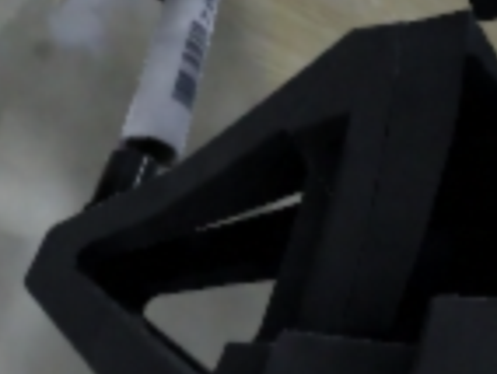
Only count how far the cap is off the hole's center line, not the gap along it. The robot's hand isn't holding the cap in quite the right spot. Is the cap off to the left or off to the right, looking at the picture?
It's off to the left.
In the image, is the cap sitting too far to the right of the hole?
No
